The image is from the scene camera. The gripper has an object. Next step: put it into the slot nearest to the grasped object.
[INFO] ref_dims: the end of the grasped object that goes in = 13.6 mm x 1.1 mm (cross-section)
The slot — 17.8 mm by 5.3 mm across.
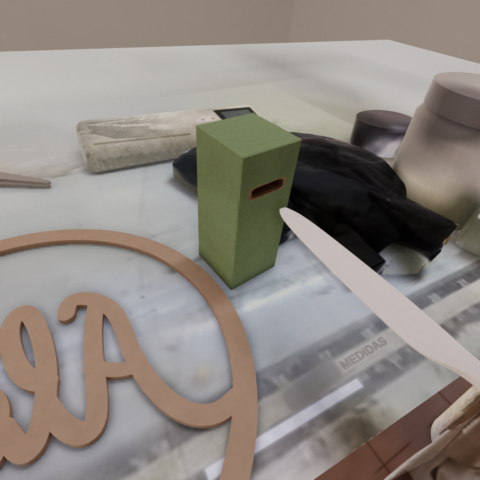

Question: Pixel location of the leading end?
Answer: [282, 208]

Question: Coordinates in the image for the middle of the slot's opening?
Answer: [267, 188]

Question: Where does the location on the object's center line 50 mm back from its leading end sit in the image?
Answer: [381, 296]

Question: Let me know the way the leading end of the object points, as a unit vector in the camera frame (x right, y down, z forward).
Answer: [-0.61, -0.64, 0.47]

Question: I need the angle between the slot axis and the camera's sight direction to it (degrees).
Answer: 54°

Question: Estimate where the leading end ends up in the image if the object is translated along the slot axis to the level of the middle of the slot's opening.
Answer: [266, 196]

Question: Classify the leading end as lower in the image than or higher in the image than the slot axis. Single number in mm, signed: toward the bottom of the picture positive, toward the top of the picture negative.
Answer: +3

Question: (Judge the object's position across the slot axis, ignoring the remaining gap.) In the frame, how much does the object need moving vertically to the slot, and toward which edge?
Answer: 3 mm, toward the top edge

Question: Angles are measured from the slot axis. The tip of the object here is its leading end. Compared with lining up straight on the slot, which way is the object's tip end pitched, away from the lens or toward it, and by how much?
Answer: Toward the lens, 5°

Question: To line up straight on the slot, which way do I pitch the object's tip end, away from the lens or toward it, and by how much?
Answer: Away from the lens, 5°

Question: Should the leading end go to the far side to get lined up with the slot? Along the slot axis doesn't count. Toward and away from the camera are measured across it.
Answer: no

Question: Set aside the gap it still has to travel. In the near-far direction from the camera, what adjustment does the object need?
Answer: Move it nearer the camera.

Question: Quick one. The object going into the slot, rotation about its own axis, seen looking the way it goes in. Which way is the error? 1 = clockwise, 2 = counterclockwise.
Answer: 1

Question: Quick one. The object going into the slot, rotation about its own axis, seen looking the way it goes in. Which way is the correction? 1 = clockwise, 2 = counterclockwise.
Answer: 2

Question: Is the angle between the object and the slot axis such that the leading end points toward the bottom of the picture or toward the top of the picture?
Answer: up

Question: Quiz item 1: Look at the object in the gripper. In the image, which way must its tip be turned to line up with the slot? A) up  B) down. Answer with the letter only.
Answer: B
